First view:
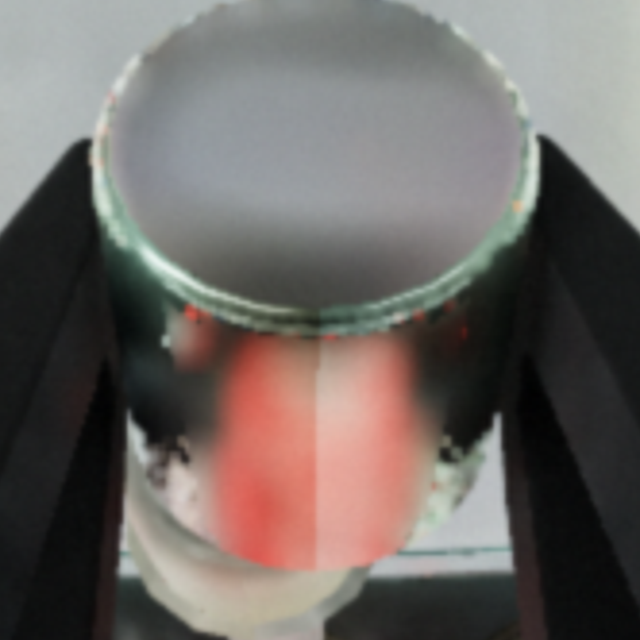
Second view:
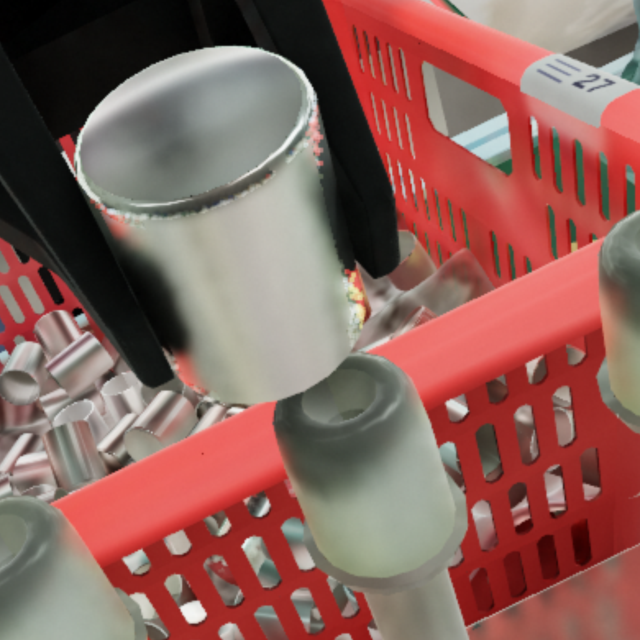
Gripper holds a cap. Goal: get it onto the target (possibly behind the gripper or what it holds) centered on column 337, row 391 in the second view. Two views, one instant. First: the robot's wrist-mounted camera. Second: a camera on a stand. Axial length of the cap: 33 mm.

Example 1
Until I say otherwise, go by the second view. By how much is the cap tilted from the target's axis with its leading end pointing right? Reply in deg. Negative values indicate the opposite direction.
-1.5

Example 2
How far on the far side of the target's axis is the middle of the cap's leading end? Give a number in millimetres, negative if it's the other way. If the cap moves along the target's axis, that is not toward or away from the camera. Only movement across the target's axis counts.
0

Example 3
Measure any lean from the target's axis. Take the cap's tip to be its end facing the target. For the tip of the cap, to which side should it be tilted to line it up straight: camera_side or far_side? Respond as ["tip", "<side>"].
["tip", "camera_side"]

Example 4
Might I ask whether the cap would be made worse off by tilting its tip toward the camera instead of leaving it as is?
No

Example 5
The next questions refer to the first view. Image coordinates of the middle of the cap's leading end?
(312,411)

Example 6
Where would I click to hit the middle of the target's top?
(241,453)

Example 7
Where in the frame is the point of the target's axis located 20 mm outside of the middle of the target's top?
(229,388)

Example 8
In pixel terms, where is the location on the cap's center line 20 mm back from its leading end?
(314,257)

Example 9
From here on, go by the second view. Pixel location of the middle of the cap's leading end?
(261,318)

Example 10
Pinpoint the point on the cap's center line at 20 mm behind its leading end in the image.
(219,205)

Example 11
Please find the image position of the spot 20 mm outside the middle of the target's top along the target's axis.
(293,272)

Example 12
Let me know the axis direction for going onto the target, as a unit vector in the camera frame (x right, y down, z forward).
[0.36, 0.77, 0.53]

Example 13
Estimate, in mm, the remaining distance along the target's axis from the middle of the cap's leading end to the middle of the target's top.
15 mm

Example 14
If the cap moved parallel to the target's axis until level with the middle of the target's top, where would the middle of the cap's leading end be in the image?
(297,407)

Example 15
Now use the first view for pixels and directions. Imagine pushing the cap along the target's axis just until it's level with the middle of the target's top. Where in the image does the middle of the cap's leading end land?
(312,459)

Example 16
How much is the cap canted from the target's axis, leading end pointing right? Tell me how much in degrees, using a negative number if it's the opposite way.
-0.4
